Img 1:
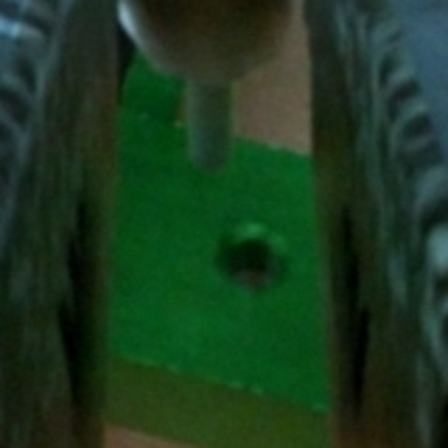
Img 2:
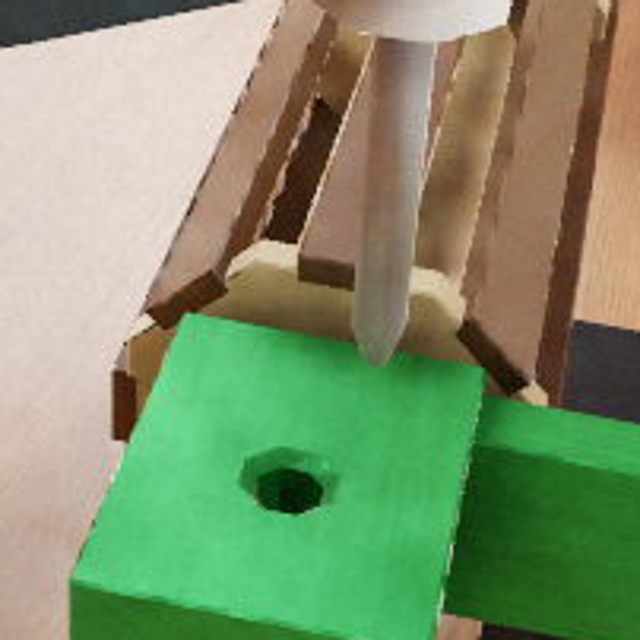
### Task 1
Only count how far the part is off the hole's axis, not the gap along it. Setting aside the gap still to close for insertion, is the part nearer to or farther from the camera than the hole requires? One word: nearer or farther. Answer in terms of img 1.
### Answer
farther
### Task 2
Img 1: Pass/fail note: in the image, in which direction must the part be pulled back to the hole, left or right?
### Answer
Right
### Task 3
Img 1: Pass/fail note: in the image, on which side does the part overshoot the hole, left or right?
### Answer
Left
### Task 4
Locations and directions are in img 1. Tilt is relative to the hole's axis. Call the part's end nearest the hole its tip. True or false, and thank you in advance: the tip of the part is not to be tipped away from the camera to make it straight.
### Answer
True
